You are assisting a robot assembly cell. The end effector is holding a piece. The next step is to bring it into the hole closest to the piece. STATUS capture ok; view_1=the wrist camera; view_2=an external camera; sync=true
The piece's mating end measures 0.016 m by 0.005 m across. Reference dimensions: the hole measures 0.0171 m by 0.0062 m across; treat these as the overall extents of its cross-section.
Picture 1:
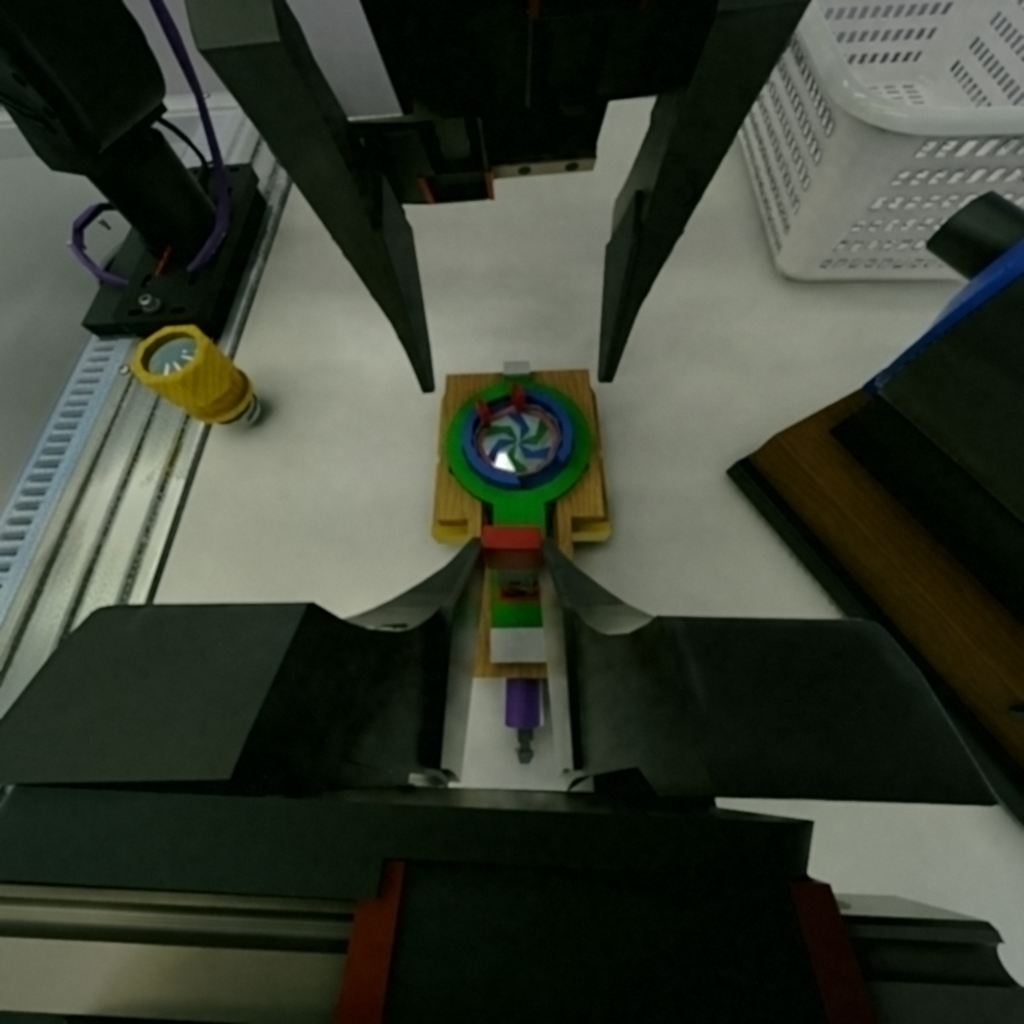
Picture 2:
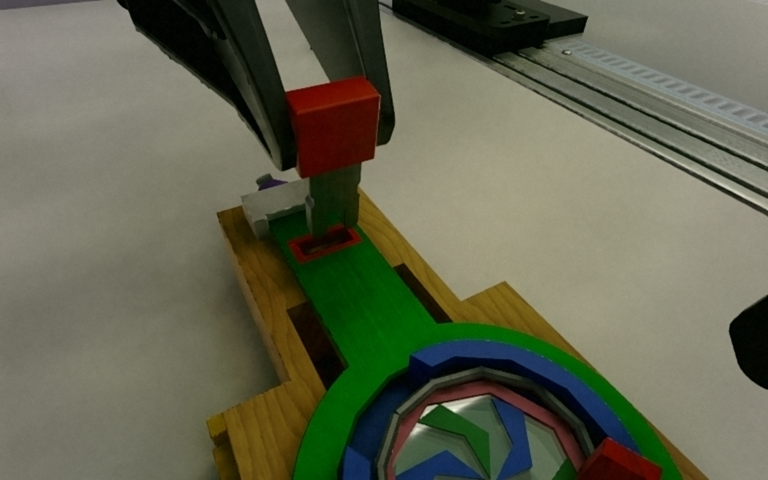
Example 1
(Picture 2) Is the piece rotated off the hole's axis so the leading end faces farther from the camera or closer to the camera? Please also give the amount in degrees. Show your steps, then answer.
Leading end at (333,231)
50 mm back along its center line: (332,100)
If it were straight, that would be at (321,83)
The difference has a component of 14.6 px closer to the camera
At about 1.71 px/mm, that's 14.6 / 1.71 = 8.5 mm
Its rear end leans asin(8.5 / 50) = 10° that way, so its leading end points farther from the camera
Answer: farther, 10°
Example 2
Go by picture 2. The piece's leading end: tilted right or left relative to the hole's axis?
left
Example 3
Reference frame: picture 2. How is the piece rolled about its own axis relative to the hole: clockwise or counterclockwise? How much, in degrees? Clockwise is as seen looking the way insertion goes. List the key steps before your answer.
Across its leading end, its midline runs from (312,238) to (352,225)
Matched to the hole, that would run from (312,239) to (352,224)
So it's rolled about 2° clockwise
Answer: clockwise, 2°
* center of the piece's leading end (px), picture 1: (514,585)
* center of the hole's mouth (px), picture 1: (520,590)
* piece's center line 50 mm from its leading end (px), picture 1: (512,539)
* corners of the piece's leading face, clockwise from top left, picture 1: (500,581), (529,582), (529,588), (499,588)
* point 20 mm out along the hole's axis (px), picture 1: (519,583)
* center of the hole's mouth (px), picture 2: (325,241)
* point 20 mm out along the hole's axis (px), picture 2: (320,193)
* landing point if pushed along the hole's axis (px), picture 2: (334,242)
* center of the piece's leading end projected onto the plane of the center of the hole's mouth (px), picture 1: (515,586)
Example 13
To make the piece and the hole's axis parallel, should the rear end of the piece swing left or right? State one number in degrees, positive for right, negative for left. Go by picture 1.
-1
